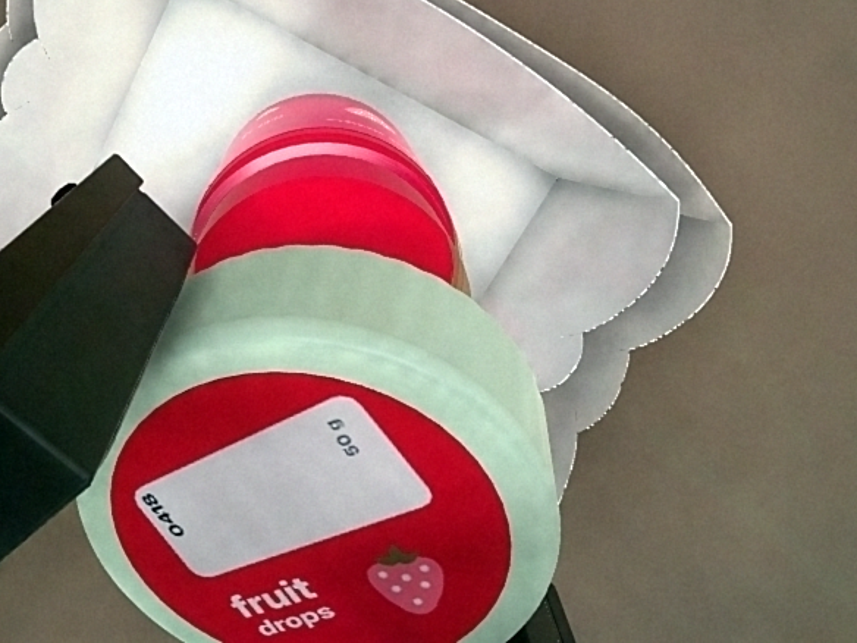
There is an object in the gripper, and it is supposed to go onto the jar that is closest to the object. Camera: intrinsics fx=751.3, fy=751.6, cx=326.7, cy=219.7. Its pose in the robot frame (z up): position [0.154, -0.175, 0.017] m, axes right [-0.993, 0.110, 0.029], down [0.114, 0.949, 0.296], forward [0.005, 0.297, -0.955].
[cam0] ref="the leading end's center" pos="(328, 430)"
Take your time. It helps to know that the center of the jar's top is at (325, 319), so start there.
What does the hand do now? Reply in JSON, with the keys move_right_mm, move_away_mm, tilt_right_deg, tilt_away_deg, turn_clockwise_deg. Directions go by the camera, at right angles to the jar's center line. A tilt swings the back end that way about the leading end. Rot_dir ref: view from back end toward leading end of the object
{"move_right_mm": 0.6, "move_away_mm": -4.4, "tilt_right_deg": 11, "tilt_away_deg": -8, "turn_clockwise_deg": 0}
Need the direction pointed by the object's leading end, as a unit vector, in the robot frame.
[-0.19, -0.12, -0.97]
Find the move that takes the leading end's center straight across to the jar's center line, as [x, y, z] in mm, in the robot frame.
[-0.9, -4.3, 0.0]
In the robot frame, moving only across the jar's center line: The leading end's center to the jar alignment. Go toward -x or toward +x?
-x
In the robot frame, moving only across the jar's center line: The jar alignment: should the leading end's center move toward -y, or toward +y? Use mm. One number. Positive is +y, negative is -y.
-4.3
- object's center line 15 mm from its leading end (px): (308, 519)
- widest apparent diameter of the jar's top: 295 px
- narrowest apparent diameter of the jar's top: 270 px
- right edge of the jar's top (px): (473, 310)
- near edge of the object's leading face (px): (310, 242)
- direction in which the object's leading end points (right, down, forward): [0.15, -0.43, 0.89]
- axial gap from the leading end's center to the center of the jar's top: 24.6 mm
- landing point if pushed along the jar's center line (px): (323, 344)
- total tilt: 13 deg
